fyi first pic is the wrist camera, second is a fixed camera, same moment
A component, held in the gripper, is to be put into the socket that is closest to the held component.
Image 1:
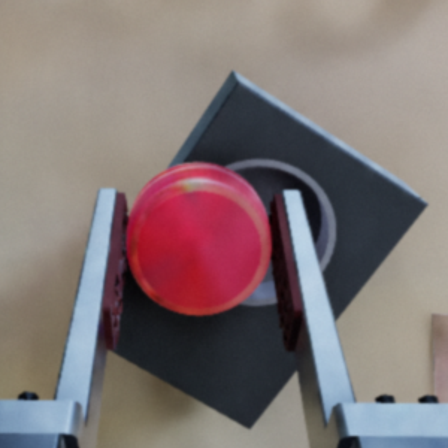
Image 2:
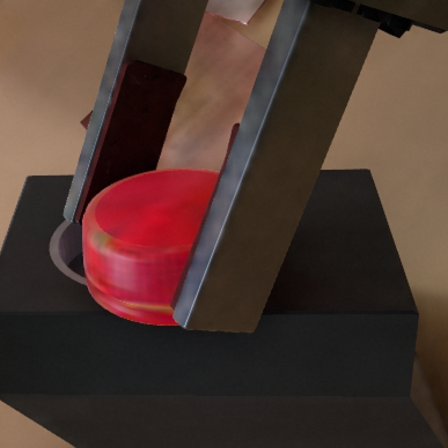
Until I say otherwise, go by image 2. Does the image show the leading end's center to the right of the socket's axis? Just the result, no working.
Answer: Yes
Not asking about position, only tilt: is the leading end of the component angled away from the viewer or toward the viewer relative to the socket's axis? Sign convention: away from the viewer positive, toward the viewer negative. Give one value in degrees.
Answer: 1.2
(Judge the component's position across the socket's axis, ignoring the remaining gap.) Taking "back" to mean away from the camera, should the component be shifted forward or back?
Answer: back
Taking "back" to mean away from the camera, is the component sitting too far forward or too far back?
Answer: too far forward
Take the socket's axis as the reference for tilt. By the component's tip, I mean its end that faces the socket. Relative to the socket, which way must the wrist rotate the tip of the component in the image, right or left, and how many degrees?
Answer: Left, 2.6 degrees
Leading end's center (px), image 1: (197, 229)
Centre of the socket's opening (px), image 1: (257, 234)
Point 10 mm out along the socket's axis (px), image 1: (261, 248)
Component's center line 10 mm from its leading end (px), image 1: (198, 241)
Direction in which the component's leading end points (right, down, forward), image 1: [0.01, -0.19, 0.98]
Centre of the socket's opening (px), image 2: (146, 240)
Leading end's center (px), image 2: (177, 271)
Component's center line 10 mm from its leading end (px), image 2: (173, 234)
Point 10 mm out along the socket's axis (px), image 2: (144, 203)
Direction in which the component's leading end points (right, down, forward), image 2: [0.12, 0.86, 0.49]
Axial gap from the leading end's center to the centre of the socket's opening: 1.0 mm
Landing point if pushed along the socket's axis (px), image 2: (177, 275)
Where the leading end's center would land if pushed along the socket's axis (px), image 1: (197, 227)
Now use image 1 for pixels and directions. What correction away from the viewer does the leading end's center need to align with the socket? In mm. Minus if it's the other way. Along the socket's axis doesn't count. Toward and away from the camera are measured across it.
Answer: 5.0
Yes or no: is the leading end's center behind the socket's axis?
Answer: No
